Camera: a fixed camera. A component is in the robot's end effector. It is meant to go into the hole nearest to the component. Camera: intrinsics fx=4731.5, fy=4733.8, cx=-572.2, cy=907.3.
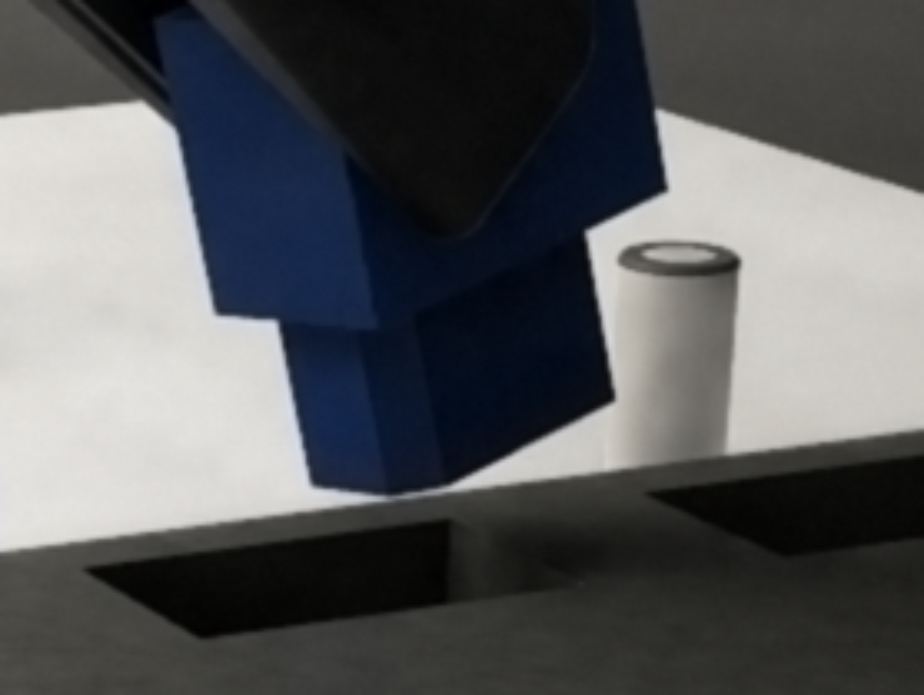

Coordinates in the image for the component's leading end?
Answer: (476, 437)
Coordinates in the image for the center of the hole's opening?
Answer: (330, 576)
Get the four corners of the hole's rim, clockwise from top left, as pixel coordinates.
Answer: (79, 568), (451, 518), (586, 585), (200, 639)
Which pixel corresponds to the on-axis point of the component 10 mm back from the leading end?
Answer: (441, 254)
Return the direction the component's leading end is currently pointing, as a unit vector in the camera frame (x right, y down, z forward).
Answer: [0.26, 0.90, 0.35]
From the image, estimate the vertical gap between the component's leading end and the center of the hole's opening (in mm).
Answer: 5.7
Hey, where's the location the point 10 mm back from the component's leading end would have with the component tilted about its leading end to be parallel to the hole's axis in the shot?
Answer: (486, 247)
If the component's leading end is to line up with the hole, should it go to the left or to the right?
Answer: Left
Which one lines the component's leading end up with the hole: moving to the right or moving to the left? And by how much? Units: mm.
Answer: 7.1 mm left
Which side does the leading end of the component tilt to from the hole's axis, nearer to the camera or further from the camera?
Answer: Further
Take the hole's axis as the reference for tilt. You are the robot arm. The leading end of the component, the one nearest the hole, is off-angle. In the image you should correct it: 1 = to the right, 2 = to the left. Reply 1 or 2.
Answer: 2
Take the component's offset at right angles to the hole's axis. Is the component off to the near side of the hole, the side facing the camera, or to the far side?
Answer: far
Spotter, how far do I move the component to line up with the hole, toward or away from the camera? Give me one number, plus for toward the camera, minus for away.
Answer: +7.1 mm
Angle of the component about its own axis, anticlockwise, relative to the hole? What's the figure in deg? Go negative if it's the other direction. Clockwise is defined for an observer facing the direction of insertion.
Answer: 14
